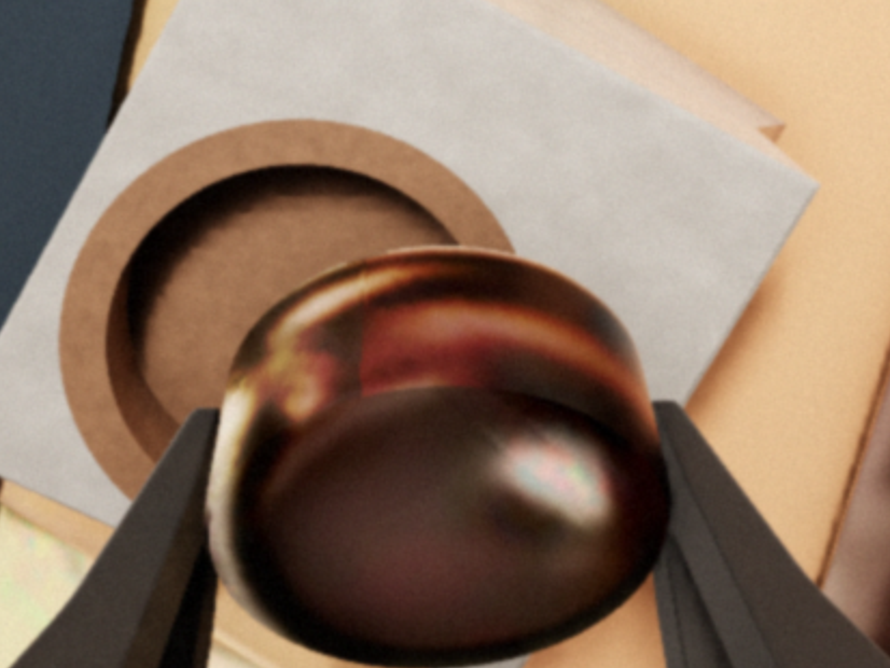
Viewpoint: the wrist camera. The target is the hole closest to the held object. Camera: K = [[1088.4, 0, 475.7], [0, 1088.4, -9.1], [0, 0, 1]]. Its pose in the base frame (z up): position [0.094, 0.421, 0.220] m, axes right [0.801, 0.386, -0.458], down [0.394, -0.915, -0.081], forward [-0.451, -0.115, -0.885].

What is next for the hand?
Swing the held object's rear end 21 degrees towards the camera, pivoting on its leading end. Move the held object 19.0 mm left and 1.9 mm away from the camera. Then guide it straight in.

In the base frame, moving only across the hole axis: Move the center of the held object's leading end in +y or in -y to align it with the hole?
-y

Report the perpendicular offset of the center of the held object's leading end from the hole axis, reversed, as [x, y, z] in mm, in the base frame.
[-14.4, -7.9, 9.8]

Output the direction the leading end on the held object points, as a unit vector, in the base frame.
[-0.63, 0.34, -0.70]

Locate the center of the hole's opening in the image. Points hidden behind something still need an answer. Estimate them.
x=300, y=347

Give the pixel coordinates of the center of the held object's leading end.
x=437, y=398

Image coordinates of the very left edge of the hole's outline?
x=105, y=340

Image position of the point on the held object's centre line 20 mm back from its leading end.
x=440, y=542

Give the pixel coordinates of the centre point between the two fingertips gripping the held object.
x=437, y=432

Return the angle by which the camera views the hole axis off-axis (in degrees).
27 degrees

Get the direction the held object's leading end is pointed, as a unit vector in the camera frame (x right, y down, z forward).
[-0.05, -0.50, 0.87]

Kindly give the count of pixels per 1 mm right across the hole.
7.0

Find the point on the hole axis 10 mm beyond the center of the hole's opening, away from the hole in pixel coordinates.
x=293, y=382

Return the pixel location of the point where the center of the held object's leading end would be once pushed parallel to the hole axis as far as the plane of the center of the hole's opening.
x=433, y=339

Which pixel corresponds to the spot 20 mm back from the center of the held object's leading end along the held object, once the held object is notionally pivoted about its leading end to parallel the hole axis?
x=443, y=491
